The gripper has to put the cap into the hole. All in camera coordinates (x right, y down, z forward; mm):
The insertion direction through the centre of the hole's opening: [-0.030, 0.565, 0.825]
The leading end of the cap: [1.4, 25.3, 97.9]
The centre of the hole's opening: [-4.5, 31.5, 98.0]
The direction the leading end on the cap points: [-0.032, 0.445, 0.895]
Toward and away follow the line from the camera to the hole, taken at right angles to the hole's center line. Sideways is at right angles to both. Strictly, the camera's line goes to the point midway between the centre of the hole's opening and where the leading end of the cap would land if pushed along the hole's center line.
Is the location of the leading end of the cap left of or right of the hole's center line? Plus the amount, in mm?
Right, 5.6 mm

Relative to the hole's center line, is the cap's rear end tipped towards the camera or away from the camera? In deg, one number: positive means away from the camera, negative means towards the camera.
-7.9

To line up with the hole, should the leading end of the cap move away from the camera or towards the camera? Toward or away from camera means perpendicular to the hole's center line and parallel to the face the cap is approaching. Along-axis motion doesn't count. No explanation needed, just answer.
Towards
